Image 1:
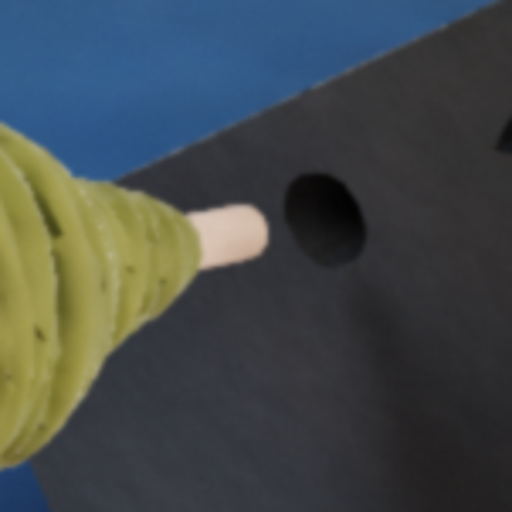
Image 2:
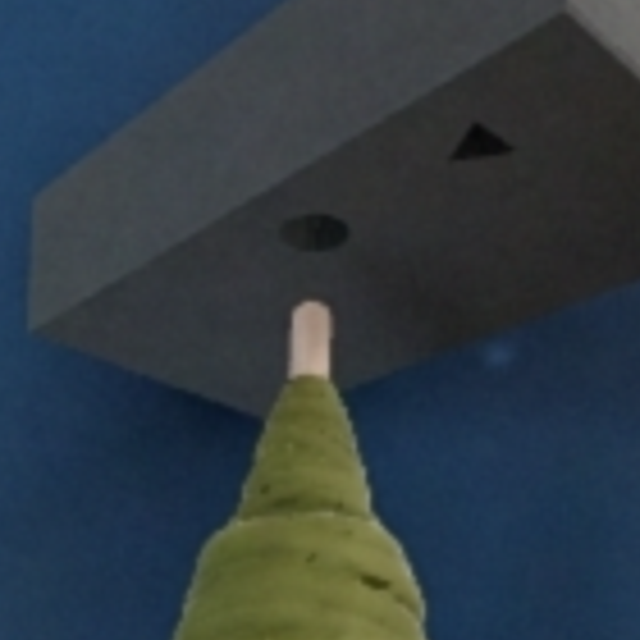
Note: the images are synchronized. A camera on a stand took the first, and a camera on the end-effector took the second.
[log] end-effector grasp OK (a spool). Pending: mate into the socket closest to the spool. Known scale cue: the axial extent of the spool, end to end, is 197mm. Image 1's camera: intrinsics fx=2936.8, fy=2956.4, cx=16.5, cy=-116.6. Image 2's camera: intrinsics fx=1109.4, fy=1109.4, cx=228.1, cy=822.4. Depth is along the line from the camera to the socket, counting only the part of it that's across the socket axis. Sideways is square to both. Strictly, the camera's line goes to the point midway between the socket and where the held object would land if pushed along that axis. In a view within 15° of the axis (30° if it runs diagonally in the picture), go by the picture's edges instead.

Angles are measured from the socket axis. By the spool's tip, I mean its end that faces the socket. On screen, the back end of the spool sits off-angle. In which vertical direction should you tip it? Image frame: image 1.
Down

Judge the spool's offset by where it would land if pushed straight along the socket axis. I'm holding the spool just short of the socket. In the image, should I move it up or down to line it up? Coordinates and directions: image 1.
down

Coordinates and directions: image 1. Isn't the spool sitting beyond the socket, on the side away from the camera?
No

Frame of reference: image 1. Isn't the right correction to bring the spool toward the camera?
No

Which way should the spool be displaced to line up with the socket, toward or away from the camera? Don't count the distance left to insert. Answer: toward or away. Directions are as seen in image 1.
away

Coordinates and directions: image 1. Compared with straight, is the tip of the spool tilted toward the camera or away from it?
The tip is tilted 10° away from the camera.

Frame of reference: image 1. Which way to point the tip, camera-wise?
Toward the camera.
